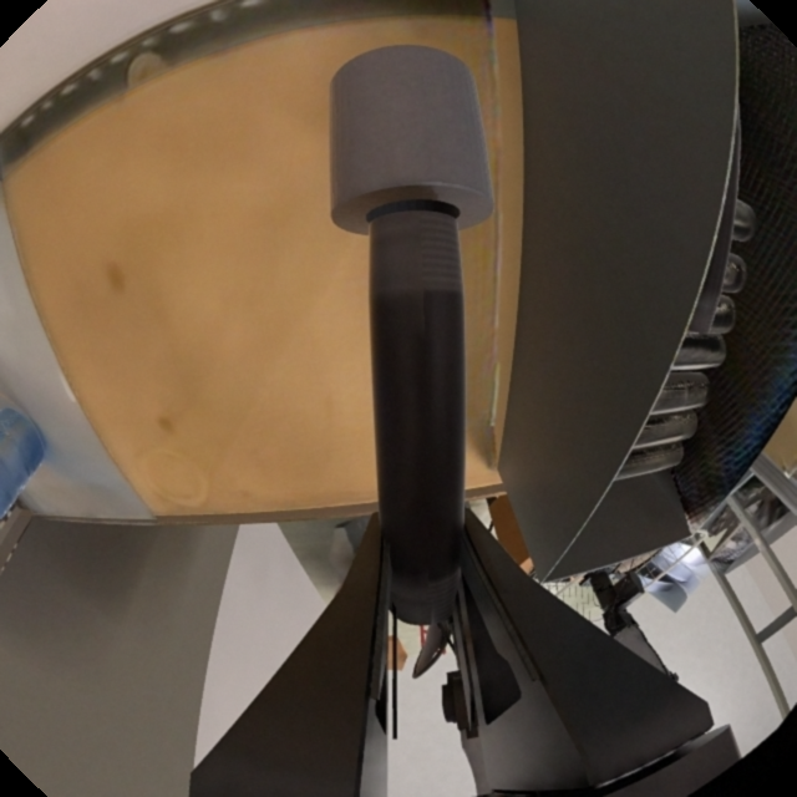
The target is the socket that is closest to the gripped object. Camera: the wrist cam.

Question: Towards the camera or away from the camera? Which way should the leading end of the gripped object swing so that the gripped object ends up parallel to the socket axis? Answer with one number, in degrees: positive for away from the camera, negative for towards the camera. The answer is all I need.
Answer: 1
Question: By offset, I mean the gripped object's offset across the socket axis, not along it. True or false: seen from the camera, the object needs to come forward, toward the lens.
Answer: False
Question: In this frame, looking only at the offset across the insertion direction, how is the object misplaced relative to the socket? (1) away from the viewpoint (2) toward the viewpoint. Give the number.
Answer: 2
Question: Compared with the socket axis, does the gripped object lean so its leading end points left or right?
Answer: right
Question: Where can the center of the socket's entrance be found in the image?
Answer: [413, 216]
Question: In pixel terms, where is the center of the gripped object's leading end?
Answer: [413, 224]
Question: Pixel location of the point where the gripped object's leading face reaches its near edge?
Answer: [412, 210]
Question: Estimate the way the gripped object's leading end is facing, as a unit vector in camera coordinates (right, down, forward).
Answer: [-0.04, -0.98, -0.18]
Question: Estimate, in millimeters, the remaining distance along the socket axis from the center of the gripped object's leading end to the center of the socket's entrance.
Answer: 7.4 mm
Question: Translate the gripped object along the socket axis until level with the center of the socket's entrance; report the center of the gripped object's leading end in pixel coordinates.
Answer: [411, 194]
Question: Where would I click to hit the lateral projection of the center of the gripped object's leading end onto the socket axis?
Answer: [414, 242]
